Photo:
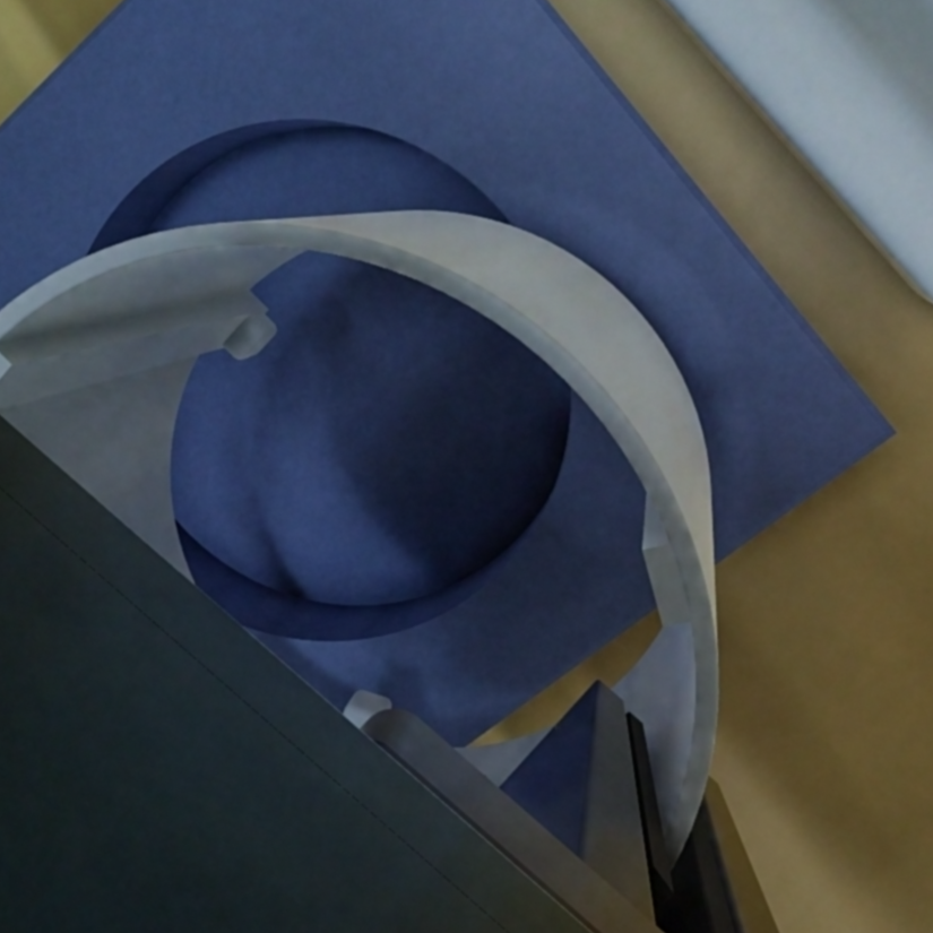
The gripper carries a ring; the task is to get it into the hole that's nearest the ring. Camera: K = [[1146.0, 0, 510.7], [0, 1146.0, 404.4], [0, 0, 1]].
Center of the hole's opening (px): (307, 390)
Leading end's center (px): (423, 497)
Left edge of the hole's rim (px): (62, 384)
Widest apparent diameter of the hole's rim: 531 px
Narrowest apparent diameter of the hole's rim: 497 px
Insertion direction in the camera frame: [0.15, -0.17, 0.97]
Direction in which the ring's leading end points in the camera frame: [0.16, -0.18, 0.97]
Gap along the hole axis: 15.3 mm
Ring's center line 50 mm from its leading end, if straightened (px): (314, 618)
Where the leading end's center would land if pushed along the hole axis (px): (445, 472)

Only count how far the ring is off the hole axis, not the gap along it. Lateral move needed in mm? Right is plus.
-22.4 mm

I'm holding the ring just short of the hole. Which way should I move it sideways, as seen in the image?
Left.

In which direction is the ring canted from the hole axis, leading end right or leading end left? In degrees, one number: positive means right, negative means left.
0

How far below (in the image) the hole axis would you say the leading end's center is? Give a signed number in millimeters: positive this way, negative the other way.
12.7

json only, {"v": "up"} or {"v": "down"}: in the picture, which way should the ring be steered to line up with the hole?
{"v": "up"}

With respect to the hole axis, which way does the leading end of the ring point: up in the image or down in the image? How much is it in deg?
0°
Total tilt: 1°
